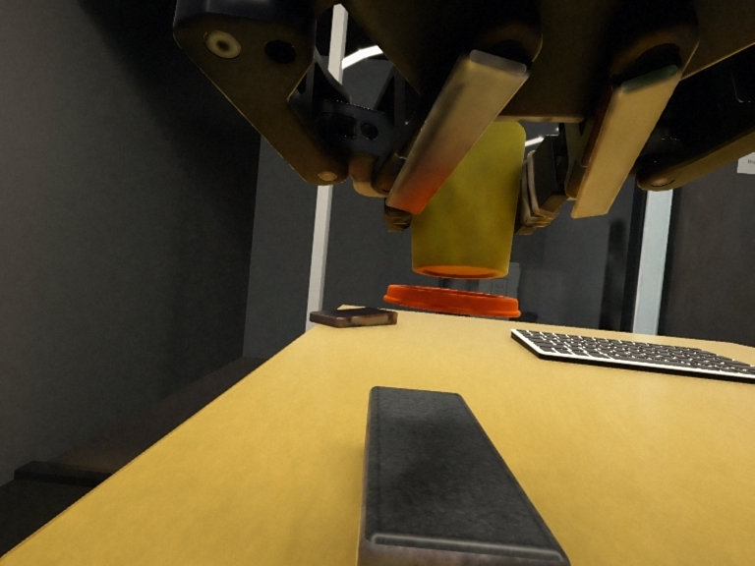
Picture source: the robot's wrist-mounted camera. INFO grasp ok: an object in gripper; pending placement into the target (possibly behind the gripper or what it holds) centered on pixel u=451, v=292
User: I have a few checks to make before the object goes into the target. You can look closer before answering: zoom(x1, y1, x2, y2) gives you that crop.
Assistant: zoom(340, 140, 550, 350)
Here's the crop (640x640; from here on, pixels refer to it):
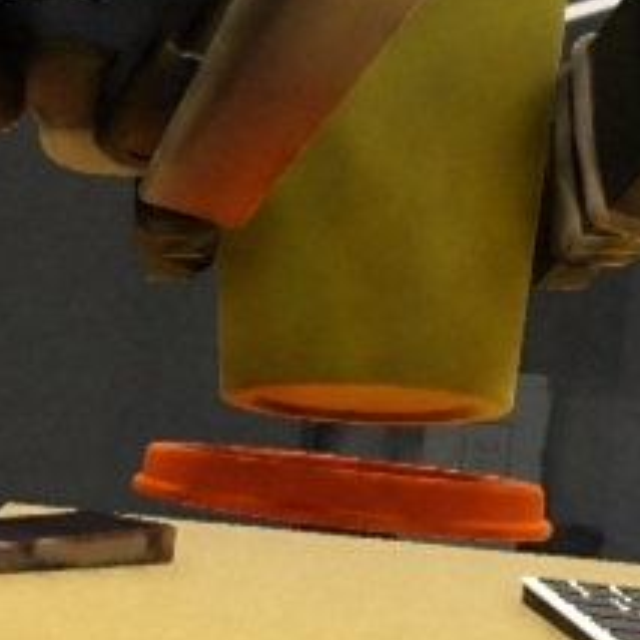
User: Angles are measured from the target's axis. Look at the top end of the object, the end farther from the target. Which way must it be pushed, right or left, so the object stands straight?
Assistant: Right
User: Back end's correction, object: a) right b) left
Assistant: a
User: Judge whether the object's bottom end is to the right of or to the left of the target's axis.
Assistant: Right
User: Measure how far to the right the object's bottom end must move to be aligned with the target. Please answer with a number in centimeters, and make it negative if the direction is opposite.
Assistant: -0.19
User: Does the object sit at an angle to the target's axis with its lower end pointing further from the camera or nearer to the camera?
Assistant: Nearer
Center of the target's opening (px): [341, 464]
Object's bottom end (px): [362, 407]
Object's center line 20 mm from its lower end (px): [371, 253]
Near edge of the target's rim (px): [339, 470]
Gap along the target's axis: 0.75 cm
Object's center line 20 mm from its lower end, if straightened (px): [378, 249]
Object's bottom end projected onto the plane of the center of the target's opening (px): [356, 465]
